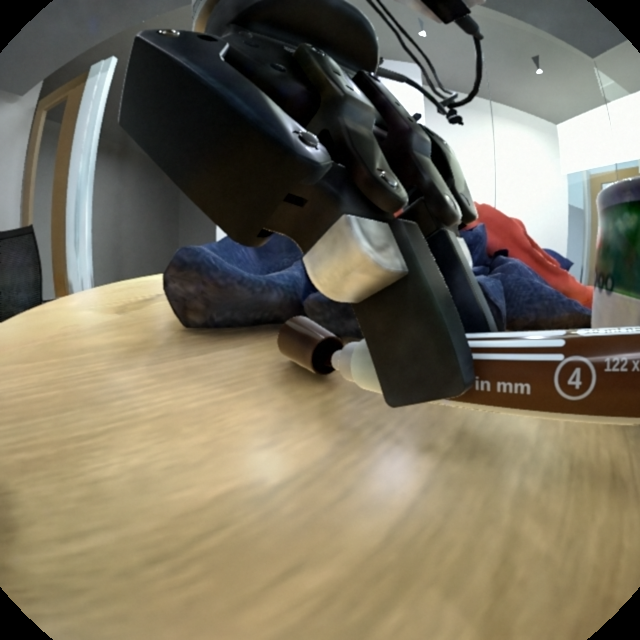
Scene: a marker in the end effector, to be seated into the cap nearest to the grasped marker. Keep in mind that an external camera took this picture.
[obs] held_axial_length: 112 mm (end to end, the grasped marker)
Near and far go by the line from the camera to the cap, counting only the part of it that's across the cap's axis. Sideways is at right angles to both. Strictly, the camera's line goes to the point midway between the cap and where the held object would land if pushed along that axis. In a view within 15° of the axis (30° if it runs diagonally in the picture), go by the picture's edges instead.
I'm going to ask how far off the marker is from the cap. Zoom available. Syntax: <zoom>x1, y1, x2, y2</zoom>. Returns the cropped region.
<zoom>300, 300, 400, 400</zoom>
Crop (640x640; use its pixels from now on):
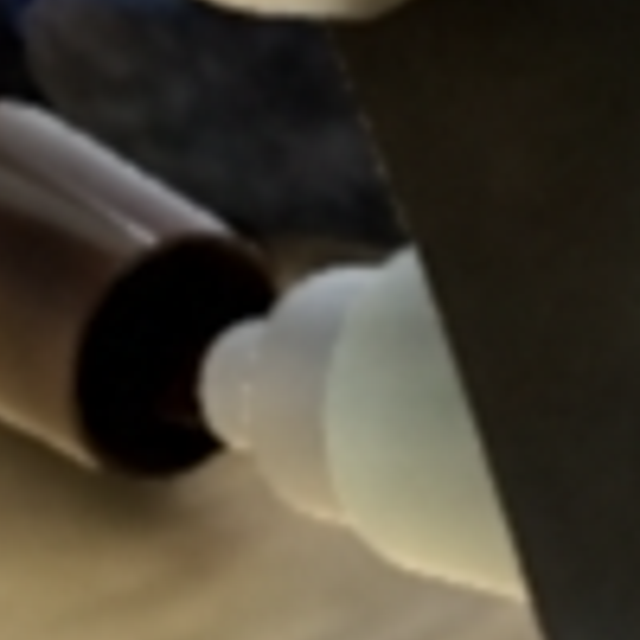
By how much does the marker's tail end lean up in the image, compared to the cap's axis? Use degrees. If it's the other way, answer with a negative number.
15
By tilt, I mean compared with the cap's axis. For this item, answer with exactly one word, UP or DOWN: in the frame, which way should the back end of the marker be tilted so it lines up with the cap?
DOWN
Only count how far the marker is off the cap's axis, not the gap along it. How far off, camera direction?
1.4 mm too close to the camera.
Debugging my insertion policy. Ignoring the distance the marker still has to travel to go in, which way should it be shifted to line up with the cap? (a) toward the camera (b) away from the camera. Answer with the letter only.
b
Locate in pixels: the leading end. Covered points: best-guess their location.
(168, 386)
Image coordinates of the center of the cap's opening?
(181, 359)
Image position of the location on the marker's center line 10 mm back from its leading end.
(289, 399)
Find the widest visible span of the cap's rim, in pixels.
244
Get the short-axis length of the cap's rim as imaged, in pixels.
181
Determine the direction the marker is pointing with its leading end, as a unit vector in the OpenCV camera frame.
[-0.60, 0.04, 0.80]
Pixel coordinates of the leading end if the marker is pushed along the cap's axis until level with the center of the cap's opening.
(150, 374)
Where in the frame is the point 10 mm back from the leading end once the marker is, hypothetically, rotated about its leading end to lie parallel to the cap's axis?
(280, 453)
